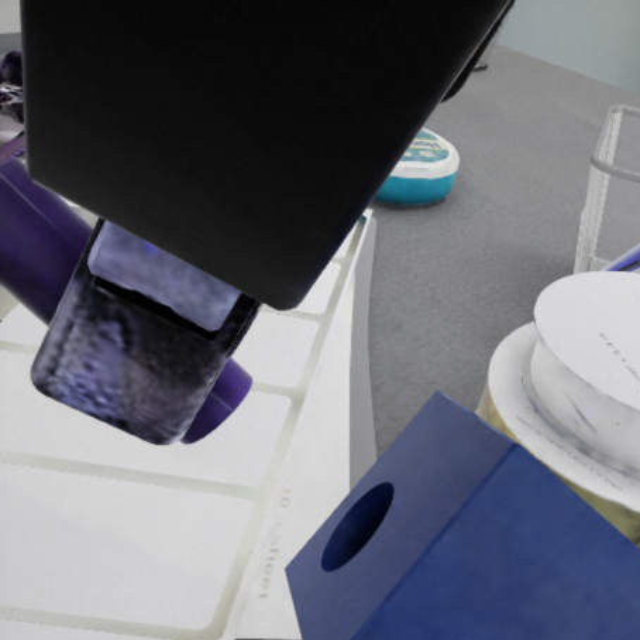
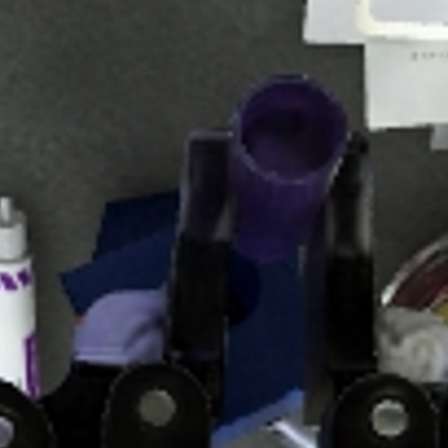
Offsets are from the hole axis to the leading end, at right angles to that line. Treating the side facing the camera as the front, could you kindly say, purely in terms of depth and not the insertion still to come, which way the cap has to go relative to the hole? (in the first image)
Toward the front
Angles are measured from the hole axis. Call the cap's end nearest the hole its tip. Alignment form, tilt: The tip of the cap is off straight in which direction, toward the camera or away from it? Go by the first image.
The tip is off straight by 7° away from the camera.
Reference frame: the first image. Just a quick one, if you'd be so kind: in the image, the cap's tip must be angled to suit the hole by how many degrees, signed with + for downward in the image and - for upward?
-4°
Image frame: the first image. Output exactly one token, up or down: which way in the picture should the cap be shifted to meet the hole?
down
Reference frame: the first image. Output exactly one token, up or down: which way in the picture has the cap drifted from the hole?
up
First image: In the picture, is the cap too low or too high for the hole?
It's too high in the picture.
